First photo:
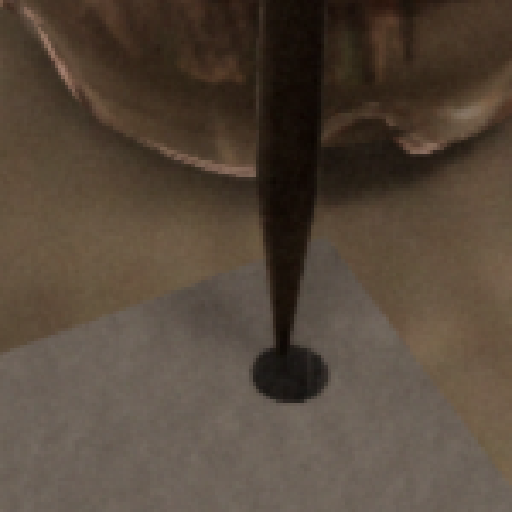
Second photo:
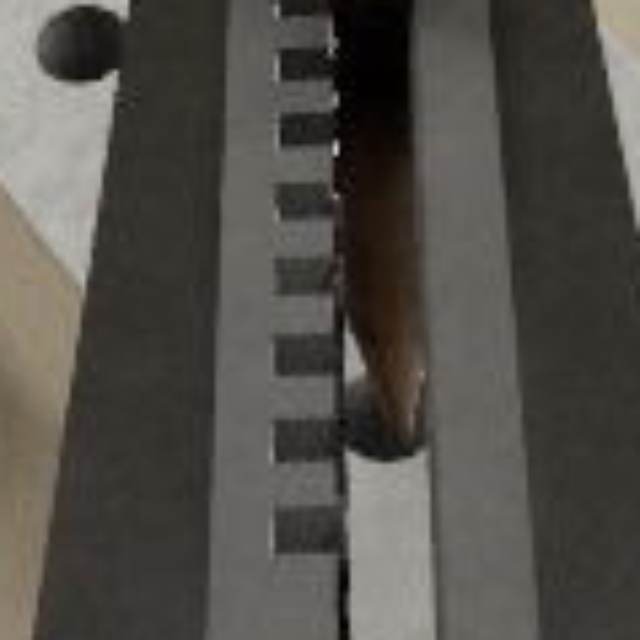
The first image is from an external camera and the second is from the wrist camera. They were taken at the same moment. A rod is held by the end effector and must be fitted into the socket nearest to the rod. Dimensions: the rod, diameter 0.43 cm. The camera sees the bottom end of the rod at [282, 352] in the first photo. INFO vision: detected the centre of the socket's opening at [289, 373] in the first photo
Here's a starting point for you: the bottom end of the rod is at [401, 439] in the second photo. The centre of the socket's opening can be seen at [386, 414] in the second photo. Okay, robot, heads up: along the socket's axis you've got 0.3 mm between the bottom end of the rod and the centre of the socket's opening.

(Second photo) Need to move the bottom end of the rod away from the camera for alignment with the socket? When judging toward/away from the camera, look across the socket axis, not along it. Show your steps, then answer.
The second photo: lower end at [401, 439], socket at [386, 414]
The first photo: lower end at [282, 352], socket at [289, 373]
Let g be the gap along the axis, d the offset away from the second photo's camera, and s the offset to the right in the second photo
s ≈ 0.6 mm
In the second photo it looks -1.3 mm out along the axis: 0.48 g + 0.88 d = -1.3
In the first photo it looks 1.4 mm out along the axis: 0.67 g - 0.74 d = 1.4
Solving: g = 0.3 mm, d = -1.6 mm
So: yes
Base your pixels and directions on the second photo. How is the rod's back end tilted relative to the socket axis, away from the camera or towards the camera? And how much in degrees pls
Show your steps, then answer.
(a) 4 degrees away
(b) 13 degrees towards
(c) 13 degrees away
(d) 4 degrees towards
Lower end at [401, 439]
30 mm back along its center line: [374, 150]
If it were straight, that would be at [365, 107]
The difference has a component of 41.7 px towards the camera
At about 19.59 px/mm, that's 41.7 / 19.59 = 2.1 mm
Its back end leans asin(2.1 / 30) = 4° that way, so its lower end points away from the camera
So: d
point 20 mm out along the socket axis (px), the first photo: [298, 167]
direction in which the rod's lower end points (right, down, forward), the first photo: [0.01, 0.81, 0.59]
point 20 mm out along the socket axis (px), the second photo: [362, 205]
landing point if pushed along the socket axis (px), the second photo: [401, 441]
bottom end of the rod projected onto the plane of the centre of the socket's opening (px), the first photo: [281, 355]
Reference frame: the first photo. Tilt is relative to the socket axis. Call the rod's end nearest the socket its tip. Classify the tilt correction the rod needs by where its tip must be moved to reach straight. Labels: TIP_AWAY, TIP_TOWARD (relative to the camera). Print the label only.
TIP_AWAY
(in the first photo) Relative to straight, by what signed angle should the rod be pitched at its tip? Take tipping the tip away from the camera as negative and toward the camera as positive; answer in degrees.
-4°
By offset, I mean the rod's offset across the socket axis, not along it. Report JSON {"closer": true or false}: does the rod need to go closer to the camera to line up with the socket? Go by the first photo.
{"closer": true}
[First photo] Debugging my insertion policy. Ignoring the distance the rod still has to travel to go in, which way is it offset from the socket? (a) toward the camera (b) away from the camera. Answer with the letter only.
b
